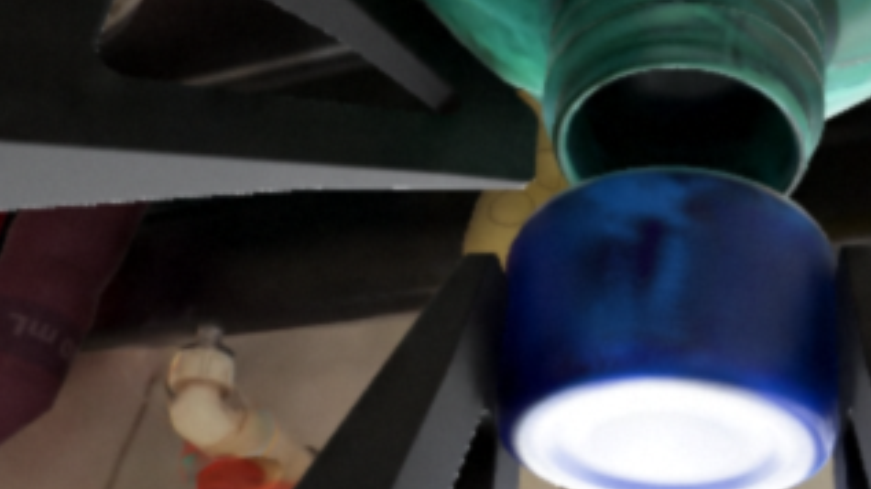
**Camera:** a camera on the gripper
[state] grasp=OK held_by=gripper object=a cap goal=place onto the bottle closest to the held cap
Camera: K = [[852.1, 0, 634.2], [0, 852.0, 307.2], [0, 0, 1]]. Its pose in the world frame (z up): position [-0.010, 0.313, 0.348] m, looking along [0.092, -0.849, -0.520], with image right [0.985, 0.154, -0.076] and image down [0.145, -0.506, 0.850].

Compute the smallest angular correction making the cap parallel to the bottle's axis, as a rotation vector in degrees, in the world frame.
[2, -1, 0]

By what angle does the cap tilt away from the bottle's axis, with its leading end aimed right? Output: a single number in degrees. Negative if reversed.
-1

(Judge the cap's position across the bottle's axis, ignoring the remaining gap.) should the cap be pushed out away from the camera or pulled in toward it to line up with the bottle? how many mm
pulled in toward the camera, 7.4 mm

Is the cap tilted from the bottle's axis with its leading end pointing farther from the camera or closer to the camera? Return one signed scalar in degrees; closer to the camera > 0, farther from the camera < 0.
-2

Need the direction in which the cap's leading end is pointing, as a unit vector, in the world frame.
[-0.02, -0.04, -1.00]

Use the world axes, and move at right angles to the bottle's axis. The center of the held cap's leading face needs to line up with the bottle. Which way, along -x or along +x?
-x

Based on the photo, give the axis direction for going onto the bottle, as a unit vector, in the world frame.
[0.00, 0.00, -1.00]

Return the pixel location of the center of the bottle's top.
(679, 158)

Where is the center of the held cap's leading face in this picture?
(671, 275)

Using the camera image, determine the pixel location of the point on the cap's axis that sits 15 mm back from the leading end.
(666, 401)

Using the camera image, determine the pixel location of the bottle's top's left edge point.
(550, 150)

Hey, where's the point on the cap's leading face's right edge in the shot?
(834, 283)

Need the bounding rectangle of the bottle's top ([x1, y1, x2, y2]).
[551, 58, 811, 235]

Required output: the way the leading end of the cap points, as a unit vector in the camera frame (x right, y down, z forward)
[0.05, -0.83, 0.55]

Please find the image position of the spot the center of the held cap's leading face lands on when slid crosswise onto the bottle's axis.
(674, 234)

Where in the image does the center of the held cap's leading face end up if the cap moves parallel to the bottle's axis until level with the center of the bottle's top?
(676, 202)
